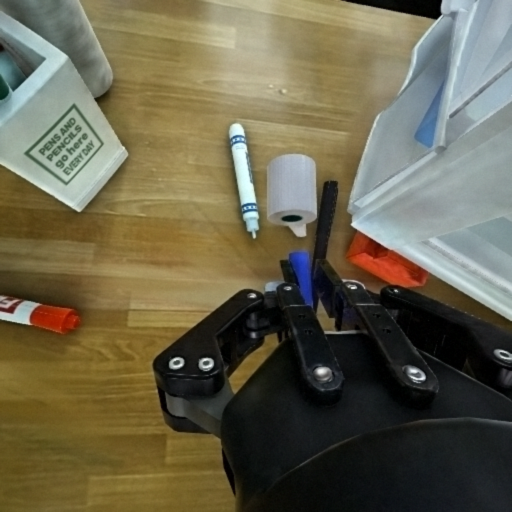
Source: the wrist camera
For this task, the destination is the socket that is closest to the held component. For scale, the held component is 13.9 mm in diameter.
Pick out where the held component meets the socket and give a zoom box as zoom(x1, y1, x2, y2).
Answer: zoom(250, 200, 370, 320)
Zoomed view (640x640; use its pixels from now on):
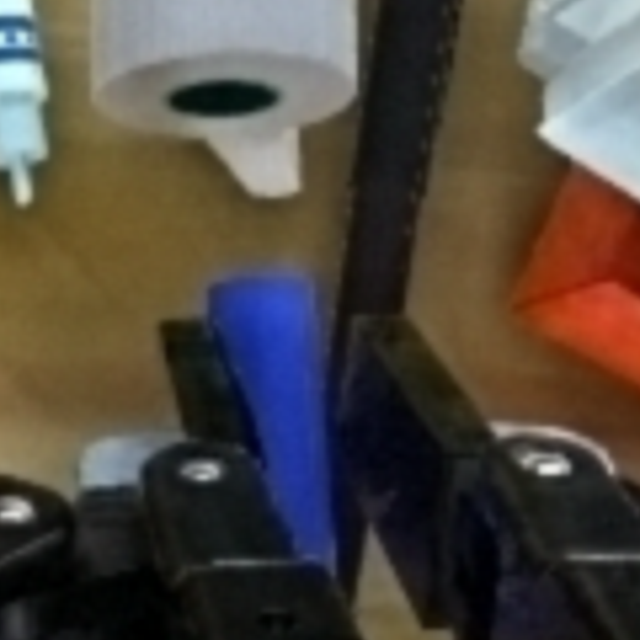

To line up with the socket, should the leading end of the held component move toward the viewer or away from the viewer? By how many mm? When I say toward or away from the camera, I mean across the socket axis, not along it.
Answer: Can't tell exactly from this view: probably between 1.0 mm away and 11.0 mm away. I'd look again from closer, or from another side.

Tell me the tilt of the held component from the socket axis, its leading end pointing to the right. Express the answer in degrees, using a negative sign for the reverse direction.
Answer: -3.2

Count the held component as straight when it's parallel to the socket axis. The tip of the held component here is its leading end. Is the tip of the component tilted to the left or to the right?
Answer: The tip is tilted to the left.

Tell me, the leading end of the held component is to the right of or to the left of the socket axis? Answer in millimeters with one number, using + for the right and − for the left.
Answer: 4.3

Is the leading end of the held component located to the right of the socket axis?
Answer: Yes

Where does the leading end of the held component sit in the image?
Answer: (258, 285)

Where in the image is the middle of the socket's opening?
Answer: (222, 99)

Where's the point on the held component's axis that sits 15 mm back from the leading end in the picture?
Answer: (266, 400)

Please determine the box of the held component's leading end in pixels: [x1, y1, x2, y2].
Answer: [204, 273, 312, 296]

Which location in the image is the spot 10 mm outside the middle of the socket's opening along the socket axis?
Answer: (223, 169)

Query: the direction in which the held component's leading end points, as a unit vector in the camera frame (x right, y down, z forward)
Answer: [-0.04, -0.98, 0.20]

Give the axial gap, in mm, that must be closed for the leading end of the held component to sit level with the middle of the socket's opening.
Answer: 27.5 mm

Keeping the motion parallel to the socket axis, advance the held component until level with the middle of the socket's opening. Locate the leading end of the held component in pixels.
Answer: (254, 82)

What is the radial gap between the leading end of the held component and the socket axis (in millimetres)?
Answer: 7.9 mm
